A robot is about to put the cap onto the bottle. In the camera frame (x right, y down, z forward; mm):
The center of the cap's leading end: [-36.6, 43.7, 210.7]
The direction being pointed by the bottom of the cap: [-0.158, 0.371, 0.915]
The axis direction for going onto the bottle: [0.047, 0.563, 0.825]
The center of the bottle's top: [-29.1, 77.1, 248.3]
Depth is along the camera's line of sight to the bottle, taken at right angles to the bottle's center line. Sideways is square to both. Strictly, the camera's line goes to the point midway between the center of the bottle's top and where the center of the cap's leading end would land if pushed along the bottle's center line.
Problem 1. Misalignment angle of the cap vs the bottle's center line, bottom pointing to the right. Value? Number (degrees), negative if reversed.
-4

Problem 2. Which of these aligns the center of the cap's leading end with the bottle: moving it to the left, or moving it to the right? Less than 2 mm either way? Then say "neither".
neither

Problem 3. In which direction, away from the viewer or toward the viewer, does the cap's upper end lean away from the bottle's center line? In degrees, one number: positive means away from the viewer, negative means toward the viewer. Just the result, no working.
-16

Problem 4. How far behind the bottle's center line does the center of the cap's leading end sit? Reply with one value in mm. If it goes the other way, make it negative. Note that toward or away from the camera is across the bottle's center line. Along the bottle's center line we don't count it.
8.1
